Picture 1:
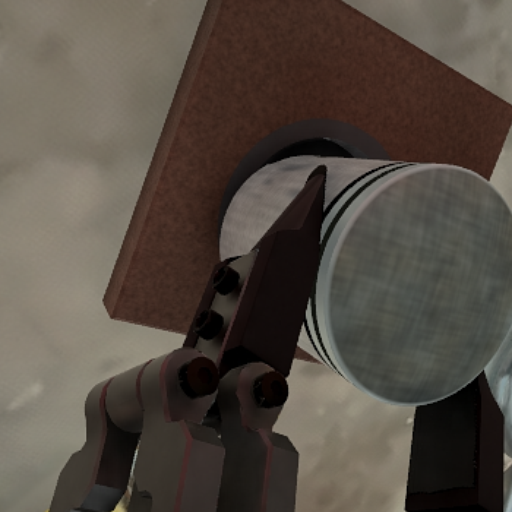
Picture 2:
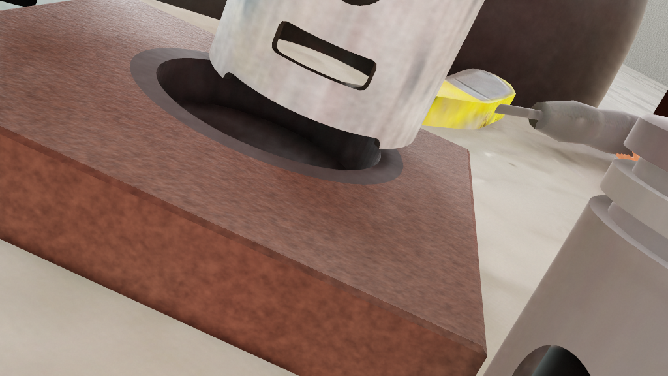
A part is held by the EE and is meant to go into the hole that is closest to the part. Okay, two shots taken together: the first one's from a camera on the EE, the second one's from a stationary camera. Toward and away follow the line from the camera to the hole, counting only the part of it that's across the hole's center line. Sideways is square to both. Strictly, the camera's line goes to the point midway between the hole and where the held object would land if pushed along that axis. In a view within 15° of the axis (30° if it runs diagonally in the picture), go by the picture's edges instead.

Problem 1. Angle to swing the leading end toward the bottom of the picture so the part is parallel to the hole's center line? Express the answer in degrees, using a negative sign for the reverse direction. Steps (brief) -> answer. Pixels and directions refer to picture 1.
Leading end at (303, 242)
50 mm back along its center line: (388, 272)
If it were straight, that would be at (386, 284)
The difference has a component of 11.5 px toward the top of the picture
At about 3.94 px/mm, that's 11.5 / 3.94 = 2.9 mm
Its rear end leans asin(2.9 / 50) = 3° that way, so its leading end points toward the bottom of the picture
Answer: -3
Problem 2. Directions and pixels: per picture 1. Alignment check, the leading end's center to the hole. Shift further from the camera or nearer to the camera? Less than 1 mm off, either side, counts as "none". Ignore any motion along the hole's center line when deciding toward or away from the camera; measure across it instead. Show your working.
Picture 1: leading end at (303, 242), hole at (319, 225)
Picture 2: leading end at (315, 90), hole at (272, 109)
Let g be the gap along the axis, d the offset away from picture 1's camera, and s the offset downward in picture 1
s ≈ 7.4 mm
In picture 1 it looks -2.6 mm out along the axis: 0.48 g + 0.88 d - 0.03 s = -2.6
In picture 2 it looks 8.7 mm out along the axis: 0.96 g + 0.07 d + 0.29 s = 8.7
Solving: g = 7.3 mm, d = -6.7 mm
Answer: further
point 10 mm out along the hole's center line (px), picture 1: (332, 231)
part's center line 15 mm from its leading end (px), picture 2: (338, 36)
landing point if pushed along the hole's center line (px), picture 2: (304, 115)
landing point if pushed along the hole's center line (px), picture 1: (294, 238)
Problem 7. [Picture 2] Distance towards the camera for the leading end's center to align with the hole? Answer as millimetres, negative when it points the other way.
5.9
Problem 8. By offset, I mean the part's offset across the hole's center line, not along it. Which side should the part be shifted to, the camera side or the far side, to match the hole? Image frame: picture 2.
The camera side, 5.9 mm.
